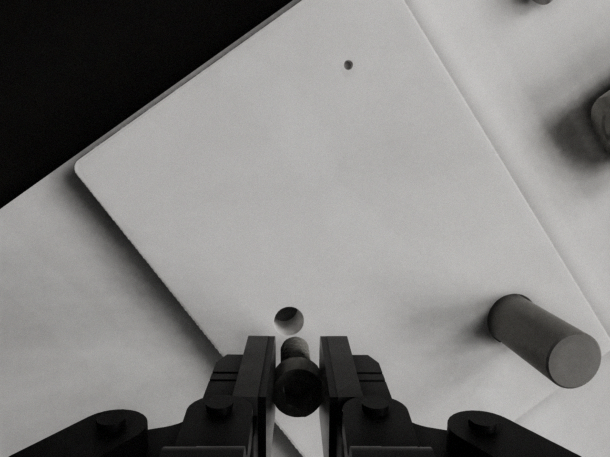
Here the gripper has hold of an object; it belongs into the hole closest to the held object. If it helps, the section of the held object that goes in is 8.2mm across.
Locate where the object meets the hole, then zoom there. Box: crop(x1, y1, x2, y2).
crop(180, 270, 330, 420)
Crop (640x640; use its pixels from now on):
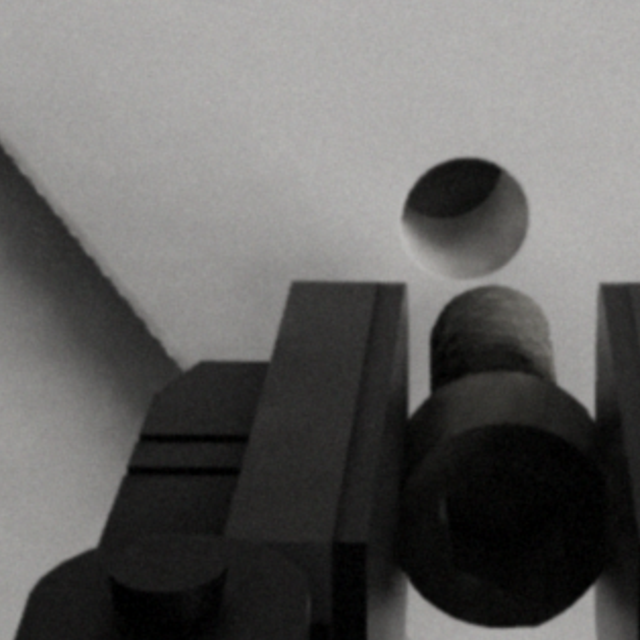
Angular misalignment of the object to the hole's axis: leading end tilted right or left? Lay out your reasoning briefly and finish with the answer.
Leading end at [490, 342]
20 mm back along its center line: [499, 466]
If it were straight, that would be at [532, 463]
The difference has a component of 31.6 px left
At about 16.77 px/mm, that's 31.6 / 16.77 = 1.9 mm
Its back end leans asin(1.9 / 20) = 5° that way, so its leading end points right
Final answer: Right
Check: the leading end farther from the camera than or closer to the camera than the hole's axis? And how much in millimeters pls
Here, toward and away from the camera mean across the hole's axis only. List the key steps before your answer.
Leading end at [490, 342], hole at [464, 219]
Gap along the axis ≈ 12.4 mm
Pushed straight in, it lands at [469, 279]
Its miss has a component of 58.1 px farther from the camera
Scale that way ≈ 13.16 px/mm
Offset = 58.1 / 13.16 = 4.4 mm
Final answer: 4.4 mm farther
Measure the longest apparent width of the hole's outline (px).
126
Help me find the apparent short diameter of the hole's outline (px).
117
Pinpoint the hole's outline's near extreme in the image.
[445, 162]
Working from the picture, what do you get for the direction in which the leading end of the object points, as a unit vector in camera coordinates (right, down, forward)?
[-0.04, -0.18, 0.98]
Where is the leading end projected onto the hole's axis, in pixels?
[485, 278]
